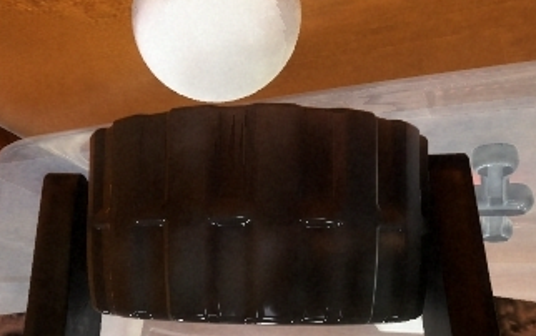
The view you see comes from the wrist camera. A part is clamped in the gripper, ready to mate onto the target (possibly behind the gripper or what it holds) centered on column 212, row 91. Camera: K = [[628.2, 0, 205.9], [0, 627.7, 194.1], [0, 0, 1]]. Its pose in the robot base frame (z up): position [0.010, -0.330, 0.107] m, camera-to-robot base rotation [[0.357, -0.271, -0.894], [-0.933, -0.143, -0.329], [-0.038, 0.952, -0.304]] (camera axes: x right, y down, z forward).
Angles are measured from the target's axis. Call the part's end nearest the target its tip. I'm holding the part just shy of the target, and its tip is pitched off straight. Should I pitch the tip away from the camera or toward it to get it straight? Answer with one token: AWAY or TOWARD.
AWAY
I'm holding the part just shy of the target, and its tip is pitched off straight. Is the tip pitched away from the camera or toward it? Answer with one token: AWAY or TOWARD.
TOWARD
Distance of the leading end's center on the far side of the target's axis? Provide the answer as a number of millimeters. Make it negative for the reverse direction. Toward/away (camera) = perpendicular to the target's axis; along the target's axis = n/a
-9
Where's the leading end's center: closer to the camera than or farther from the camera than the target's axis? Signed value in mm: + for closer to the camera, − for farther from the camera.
9
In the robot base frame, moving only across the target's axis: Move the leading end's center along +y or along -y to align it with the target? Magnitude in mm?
5 mm +y
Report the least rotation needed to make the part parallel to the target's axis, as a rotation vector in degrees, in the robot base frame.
[-5, 9, 0]
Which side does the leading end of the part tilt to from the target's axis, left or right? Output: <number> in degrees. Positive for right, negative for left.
-1
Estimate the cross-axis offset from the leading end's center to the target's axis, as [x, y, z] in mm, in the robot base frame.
[-11.7, 4.5, 0.0]
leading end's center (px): (255, 143)
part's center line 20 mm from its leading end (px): (254, 250)
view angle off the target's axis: 63°
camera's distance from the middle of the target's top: 13.3 cm
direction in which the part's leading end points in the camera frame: [0.02, -0.99, 0.13]
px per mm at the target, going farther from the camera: 2.2
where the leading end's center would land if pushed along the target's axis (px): (256, 71)
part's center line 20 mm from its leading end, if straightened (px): (253, 247)
